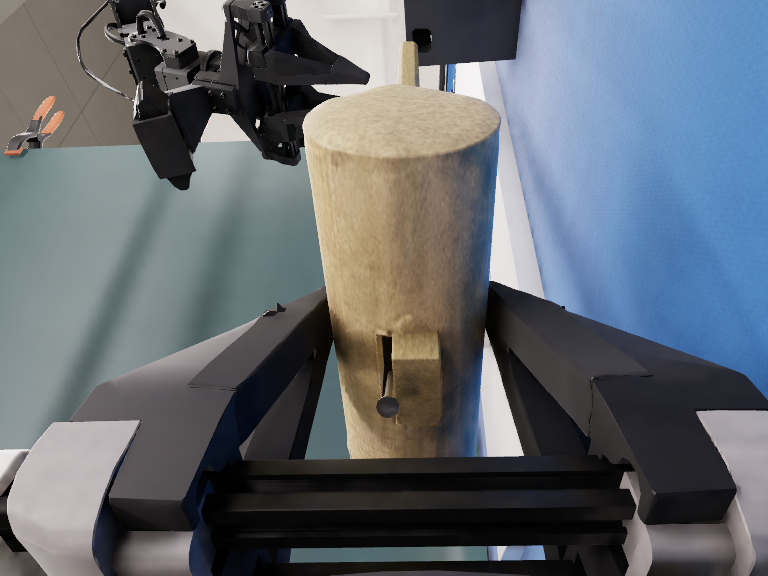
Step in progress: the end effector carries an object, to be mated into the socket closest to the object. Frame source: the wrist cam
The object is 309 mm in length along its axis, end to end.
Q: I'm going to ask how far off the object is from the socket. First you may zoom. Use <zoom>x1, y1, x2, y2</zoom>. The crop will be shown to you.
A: <zoom>340, 0, 490, 150</zoom>
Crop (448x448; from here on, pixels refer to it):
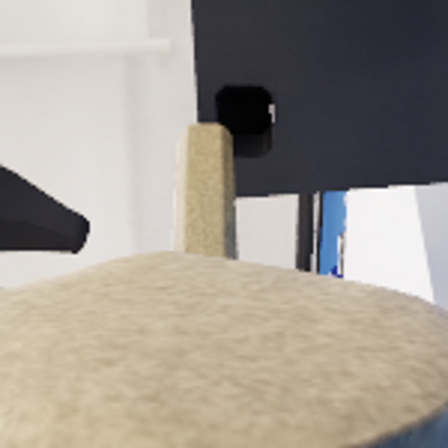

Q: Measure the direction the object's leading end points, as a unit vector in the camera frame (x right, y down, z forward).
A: [0.03, -0.60, 0.80]

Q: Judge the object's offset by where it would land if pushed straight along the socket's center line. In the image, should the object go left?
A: No

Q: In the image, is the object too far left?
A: Yes

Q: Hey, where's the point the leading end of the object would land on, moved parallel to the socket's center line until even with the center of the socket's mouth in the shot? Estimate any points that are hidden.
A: [205, 102]

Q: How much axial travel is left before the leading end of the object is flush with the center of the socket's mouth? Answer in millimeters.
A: 25.8 mm

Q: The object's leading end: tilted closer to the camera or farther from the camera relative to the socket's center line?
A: farther

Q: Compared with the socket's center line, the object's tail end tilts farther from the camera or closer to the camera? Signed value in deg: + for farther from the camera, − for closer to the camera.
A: -16

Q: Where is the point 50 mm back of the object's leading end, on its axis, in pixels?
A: [207, 227]

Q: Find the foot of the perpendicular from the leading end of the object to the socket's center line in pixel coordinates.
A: [247, 181]

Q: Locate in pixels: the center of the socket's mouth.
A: [244, 121]

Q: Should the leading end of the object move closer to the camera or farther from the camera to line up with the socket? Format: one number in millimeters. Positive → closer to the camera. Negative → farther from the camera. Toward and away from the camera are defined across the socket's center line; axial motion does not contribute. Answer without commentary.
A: -5.4

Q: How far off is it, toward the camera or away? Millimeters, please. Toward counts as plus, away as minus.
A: +5.4 mm

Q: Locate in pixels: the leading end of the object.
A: [206, 161]

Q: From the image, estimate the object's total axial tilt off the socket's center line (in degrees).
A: 16 degrees
